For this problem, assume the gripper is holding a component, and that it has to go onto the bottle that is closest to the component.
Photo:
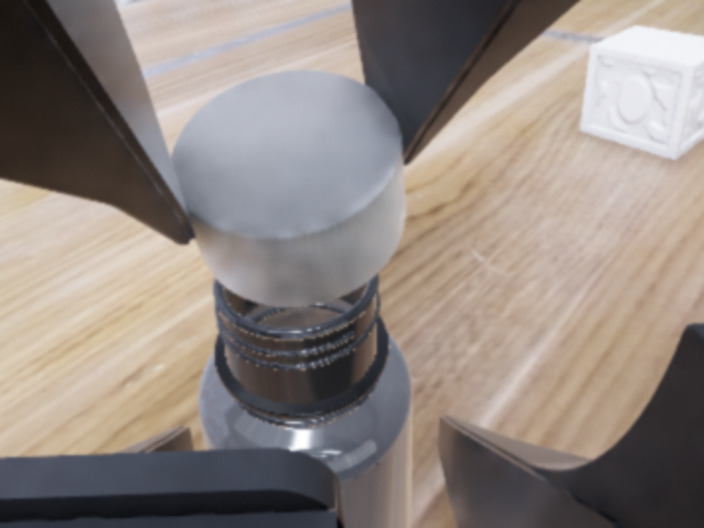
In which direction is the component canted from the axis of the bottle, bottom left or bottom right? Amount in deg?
5° right
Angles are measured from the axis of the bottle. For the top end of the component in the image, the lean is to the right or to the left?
left
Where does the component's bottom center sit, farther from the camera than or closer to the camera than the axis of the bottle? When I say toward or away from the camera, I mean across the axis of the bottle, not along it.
Closer
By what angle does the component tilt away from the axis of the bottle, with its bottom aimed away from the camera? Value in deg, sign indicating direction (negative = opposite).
18
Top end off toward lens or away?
toward
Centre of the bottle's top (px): (295, 272)
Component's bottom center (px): (300, 213)
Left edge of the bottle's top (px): (211, 280)
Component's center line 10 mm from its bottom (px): (291, 175)
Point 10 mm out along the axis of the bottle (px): (291, 230)
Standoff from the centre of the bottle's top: 18 mm
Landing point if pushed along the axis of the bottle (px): (306, 292)
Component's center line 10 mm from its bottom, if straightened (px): (296, 163)
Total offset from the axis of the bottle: 6 mm
